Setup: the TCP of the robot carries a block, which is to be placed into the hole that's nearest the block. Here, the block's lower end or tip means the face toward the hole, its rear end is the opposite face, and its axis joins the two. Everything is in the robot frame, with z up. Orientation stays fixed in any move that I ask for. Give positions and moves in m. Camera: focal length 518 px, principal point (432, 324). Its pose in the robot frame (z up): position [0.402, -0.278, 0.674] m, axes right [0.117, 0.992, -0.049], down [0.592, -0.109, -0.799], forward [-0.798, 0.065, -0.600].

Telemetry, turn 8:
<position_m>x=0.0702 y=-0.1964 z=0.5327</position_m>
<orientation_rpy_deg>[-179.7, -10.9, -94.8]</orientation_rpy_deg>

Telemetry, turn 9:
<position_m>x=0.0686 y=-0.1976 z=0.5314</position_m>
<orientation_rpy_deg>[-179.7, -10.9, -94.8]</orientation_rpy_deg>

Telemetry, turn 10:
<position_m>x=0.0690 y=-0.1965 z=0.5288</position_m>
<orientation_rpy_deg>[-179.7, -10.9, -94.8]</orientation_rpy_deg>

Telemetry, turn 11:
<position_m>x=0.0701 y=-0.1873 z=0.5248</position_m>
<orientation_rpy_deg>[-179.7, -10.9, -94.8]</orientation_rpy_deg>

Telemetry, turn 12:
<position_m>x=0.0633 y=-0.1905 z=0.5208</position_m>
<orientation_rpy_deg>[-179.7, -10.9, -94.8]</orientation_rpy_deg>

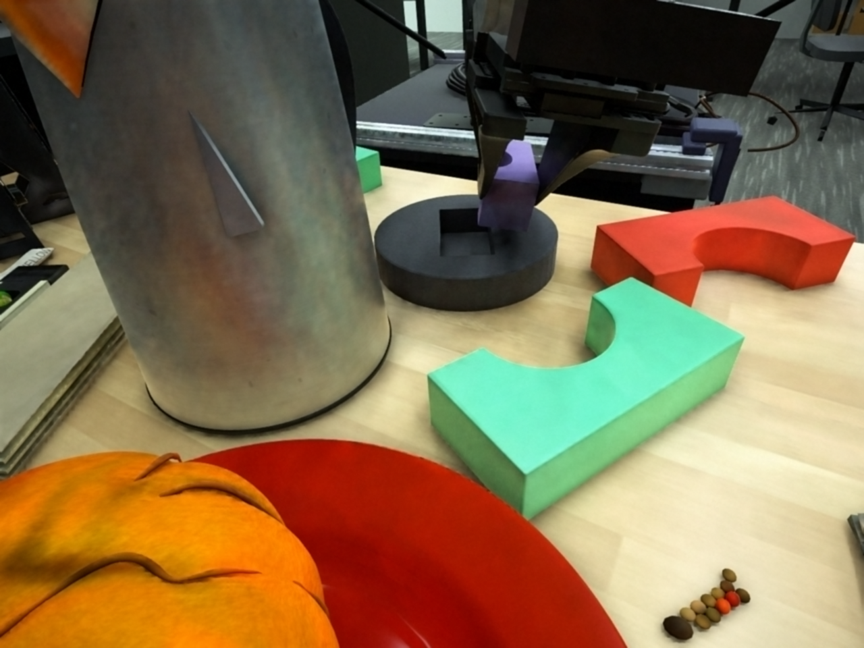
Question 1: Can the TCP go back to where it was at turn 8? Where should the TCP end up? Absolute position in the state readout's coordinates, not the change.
x=0.0702 y=-0.1964 z=0.5327
